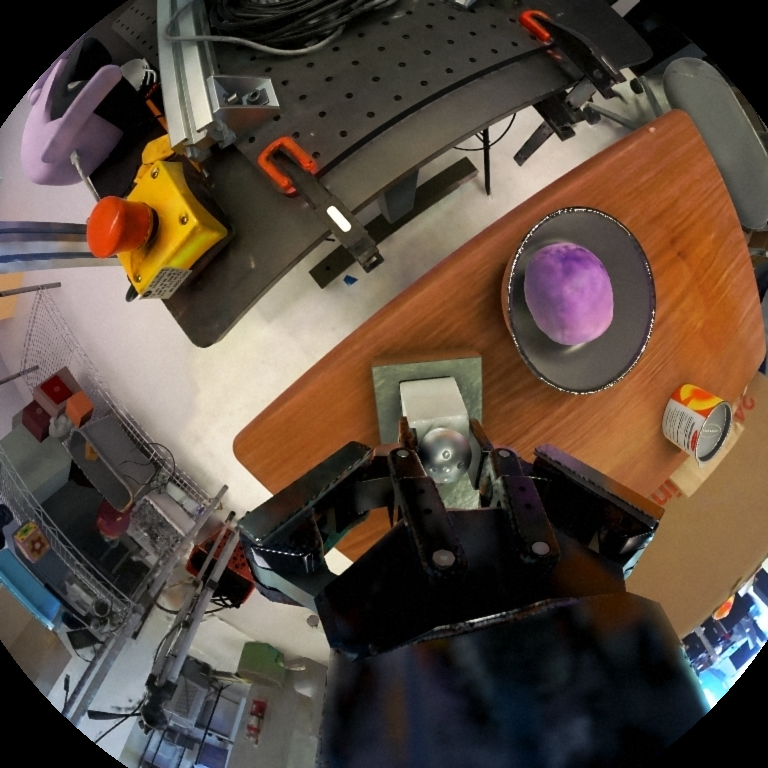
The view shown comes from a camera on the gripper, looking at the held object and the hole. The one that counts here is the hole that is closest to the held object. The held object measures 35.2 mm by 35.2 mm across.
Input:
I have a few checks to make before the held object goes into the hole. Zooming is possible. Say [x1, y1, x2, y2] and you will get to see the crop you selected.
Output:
[370, 350, 510, 490]
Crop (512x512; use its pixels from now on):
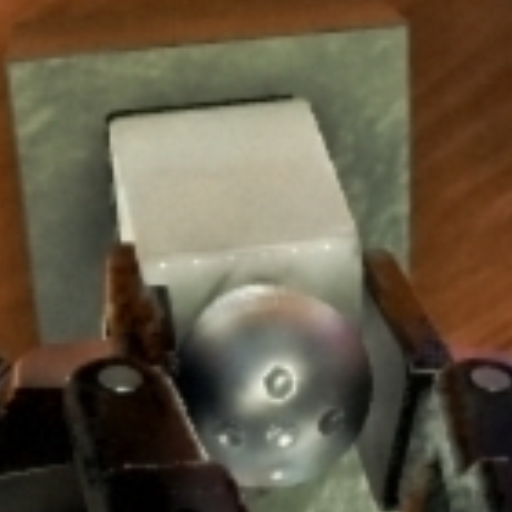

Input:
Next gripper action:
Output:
It's lined up and straight, so guide it straight in.

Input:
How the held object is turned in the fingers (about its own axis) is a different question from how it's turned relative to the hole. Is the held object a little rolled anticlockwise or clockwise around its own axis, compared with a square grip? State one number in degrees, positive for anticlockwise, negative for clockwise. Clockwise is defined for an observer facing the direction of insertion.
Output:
8

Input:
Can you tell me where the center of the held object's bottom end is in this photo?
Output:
(215, 201)

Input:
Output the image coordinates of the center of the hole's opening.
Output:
(212, 198)

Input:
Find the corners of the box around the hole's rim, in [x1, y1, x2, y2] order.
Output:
[102, 92, 314, 298]

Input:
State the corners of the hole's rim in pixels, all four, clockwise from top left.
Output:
(102, 112), (308, 92), (314, 279), (120, 298)

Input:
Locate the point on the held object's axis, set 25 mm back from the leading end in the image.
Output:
(231, 255)

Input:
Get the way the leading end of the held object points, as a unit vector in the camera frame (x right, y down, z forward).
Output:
[0.03, -0.28, 0.96]

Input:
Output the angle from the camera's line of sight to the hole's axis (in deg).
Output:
22

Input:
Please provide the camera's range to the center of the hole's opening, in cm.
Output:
20.8 cm

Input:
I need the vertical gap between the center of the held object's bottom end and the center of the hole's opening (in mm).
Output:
1

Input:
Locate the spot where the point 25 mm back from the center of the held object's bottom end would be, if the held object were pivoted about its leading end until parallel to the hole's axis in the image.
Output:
(232, 259)

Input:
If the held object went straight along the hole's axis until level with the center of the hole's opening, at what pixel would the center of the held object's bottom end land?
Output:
(215, 199)

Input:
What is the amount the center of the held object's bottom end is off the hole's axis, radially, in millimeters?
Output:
1
